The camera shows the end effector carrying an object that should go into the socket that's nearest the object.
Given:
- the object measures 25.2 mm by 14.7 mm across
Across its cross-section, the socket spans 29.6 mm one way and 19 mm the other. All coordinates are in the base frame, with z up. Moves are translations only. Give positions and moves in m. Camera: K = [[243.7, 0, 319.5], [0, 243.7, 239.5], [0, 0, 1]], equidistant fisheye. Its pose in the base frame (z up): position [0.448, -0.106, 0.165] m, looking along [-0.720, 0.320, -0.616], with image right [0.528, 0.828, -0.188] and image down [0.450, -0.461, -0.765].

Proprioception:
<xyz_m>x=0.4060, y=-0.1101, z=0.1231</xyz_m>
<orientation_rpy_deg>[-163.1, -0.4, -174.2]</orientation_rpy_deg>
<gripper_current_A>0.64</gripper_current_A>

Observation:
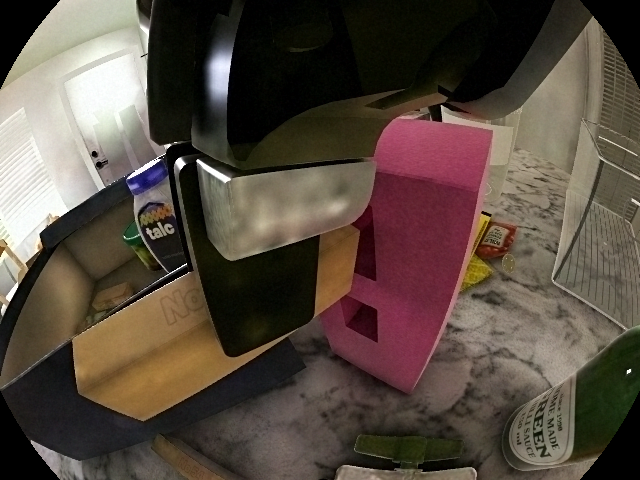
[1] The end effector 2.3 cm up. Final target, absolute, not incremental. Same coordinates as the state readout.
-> x=0.4060, y=-0.1101, z=0.1461

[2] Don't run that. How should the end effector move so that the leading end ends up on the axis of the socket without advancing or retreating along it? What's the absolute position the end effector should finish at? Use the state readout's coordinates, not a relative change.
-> x=0.4059, y=-0.1101, z=0.1232
